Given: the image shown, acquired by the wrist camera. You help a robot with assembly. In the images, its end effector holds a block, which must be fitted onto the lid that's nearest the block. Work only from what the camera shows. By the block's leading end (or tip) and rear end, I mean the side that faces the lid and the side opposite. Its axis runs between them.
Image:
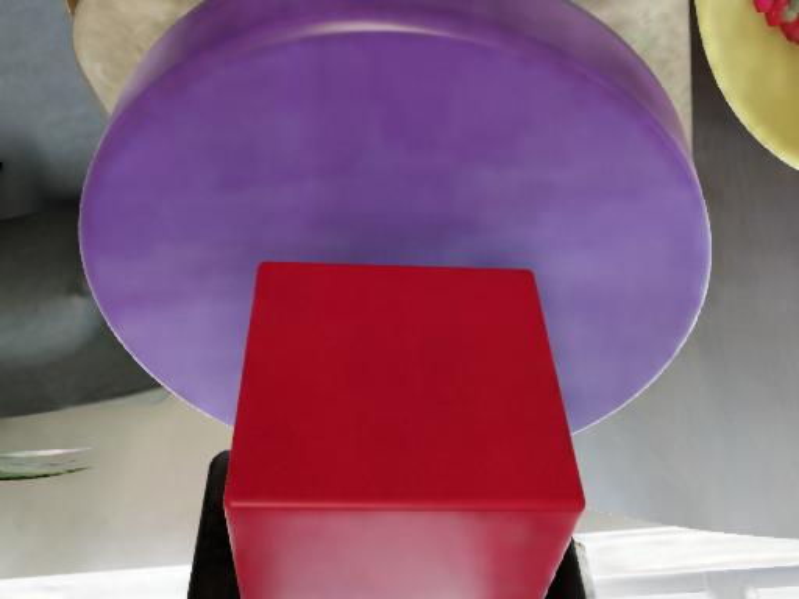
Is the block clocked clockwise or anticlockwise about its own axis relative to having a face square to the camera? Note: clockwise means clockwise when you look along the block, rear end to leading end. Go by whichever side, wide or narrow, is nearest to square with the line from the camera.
Clockwise
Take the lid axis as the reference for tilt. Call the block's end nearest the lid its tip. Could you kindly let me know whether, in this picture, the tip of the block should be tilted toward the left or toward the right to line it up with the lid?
The tip should be tilted toward the right.
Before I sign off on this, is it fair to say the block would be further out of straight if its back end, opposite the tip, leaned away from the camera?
No
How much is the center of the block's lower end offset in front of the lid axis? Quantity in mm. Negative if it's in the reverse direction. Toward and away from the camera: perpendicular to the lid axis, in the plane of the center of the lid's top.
1.7
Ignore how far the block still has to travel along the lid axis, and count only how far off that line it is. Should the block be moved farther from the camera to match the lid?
Yes
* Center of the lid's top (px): (393, 312)
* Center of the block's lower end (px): (383, 428)
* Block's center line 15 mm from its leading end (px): (385, 533)
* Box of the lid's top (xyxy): [76, 27, 711, 468]
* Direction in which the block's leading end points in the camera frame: [-0.03, -0.71, 0.71]
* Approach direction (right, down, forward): [0.04, -0.74, 0.67]
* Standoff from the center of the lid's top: 21.7 mm
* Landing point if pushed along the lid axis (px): (391, 305)
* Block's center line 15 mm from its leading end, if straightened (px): (377, 536)
